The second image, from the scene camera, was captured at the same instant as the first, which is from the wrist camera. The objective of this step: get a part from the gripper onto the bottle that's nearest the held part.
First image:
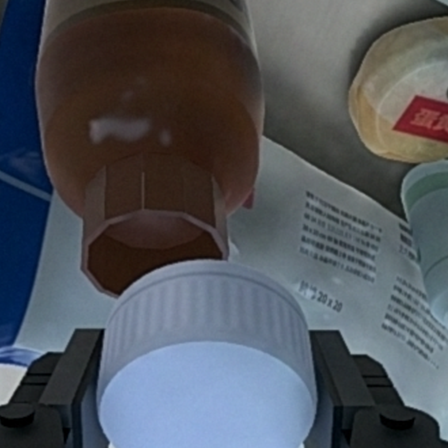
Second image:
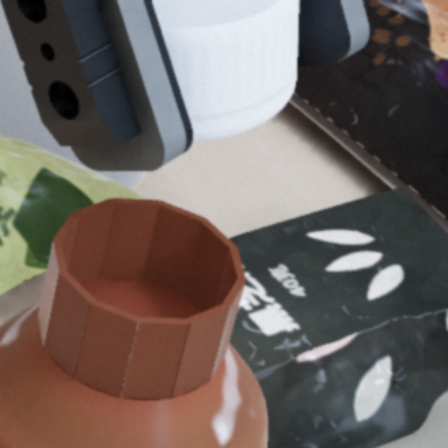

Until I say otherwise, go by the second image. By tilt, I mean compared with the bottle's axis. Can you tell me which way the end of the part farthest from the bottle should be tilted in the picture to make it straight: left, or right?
Right
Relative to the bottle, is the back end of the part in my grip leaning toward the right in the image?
No
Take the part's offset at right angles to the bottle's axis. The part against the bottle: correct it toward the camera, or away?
toward the camera
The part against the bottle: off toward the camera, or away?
away
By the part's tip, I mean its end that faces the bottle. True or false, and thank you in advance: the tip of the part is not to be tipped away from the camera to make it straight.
False
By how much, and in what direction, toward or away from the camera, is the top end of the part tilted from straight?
3.9° away from the camera
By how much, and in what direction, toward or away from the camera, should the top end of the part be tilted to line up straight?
3.9° toward the camera
